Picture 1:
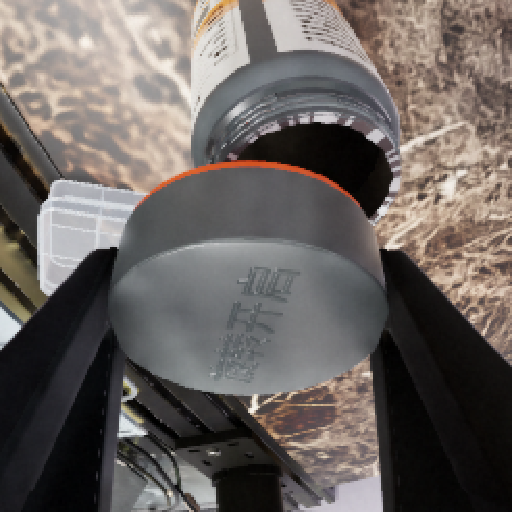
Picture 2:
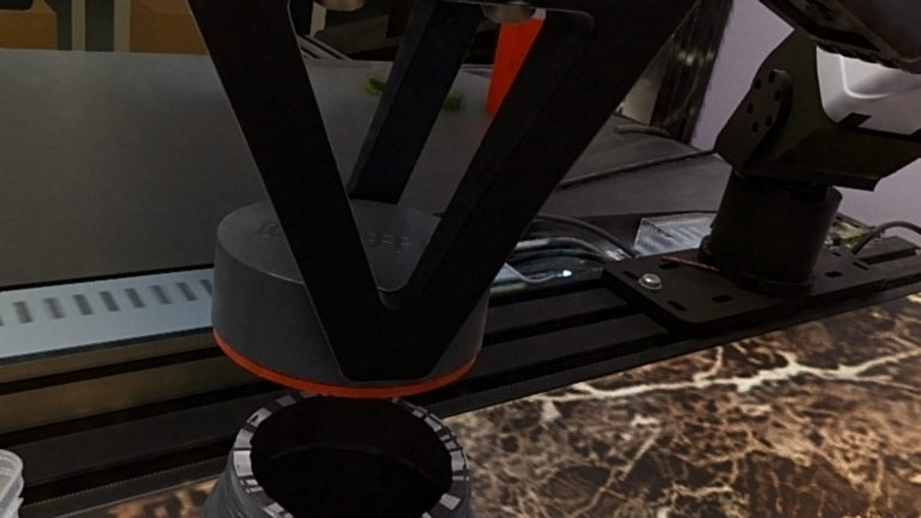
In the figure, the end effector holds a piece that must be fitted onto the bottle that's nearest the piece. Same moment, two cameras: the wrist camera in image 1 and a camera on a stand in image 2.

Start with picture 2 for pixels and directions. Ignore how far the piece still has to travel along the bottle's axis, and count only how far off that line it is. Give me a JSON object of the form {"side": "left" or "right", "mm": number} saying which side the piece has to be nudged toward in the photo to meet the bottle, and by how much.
{"side": "right", "mm": 4.5}
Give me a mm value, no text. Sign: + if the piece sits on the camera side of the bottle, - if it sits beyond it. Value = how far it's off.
-14.5
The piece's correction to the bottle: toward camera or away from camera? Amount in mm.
Toward camera, 14.5 mm.
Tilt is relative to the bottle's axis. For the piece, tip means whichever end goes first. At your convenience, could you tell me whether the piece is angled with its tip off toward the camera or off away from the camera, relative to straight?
Toward
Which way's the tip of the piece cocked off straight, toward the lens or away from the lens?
Toward
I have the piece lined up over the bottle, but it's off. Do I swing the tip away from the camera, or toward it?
Away from the camera.
